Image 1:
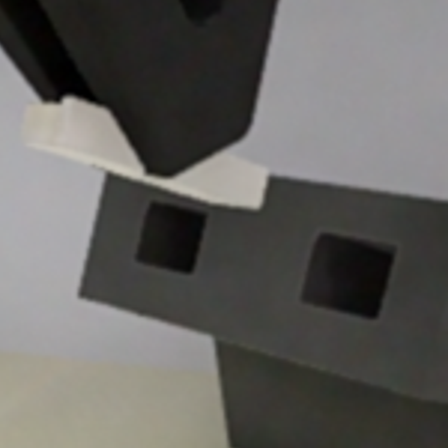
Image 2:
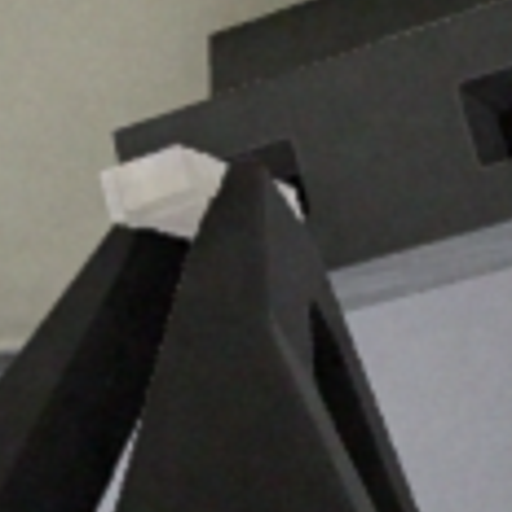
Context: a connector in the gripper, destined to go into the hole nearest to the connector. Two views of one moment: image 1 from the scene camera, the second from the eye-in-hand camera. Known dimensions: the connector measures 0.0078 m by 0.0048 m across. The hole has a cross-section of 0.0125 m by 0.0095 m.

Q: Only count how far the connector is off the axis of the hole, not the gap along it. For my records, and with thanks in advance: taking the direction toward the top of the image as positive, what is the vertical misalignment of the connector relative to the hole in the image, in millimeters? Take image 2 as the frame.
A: -2 mm
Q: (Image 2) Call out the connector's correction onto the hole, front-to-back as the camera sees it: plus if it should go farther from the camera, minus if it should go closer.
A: +9 mm
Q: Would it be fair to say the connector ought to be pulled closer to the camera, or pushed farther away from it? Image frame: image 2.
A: pushed
